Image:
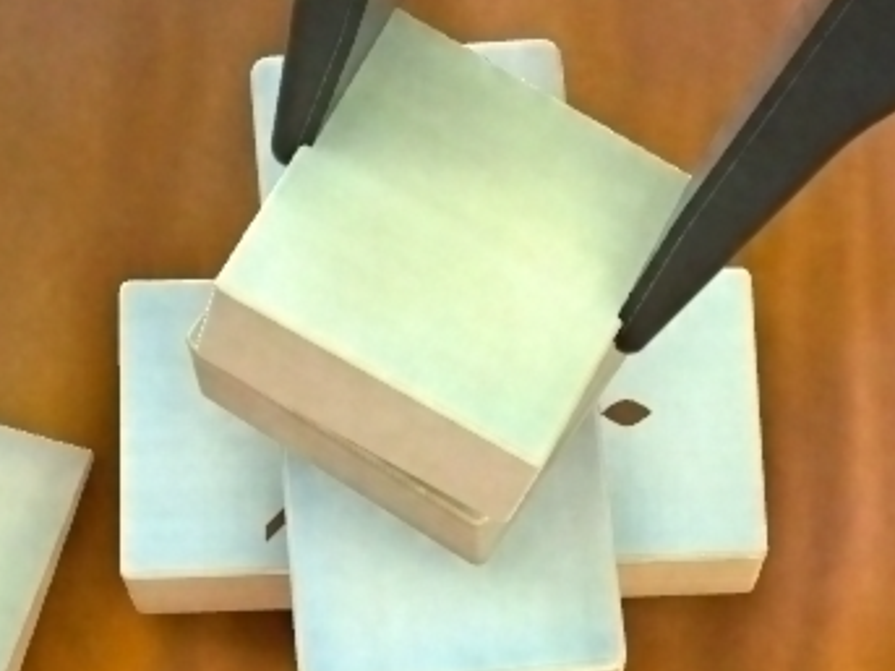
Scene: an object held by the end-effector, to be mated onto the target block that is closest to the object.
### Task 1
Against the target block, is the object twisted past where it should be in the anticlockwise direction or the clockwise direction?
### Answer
anticlockwise
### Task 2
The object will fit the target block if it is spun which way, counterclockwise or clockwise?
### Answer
clockwise
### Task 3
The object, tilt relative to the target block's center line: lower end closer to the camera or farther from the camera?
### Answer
Closer
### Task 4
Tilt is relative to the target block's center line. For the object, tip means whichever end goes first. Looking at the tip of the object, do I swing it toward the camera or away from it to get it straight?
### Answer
Away
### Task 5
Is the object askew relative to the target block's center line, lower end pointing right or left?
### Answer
Left
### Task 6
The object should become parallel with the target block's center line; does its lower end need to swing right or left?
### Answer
Right
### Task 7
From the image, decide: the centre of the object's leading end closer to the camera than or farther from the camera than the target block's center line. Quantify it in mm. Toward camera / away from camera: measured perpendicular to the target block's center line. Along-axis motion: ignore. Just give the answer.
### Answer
Closer, 3 mm
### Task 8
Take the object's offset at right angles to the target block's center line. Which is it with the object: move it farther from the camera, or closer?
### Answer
Move it farther from the camera, 3 mm.
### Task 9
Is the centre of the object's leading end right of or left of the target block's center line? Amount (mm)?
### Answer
0 mm
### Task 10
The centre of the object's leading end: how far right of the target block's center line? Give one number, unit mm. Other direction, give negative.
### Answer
0
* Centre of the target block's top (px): [429, 295]
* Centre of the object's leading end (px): [432, 301]
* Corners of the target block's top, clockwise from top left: [376, 68], [673, 249], [485, 530], [178, 341]
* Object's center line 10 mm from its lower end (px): [454, 253]
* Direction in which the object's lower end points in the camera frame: [-0.31, 0.34, 0.89]
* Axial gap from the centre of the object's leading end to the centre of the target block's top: 7 mm
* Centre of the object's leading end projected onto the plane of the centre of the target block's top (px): [432, 328]
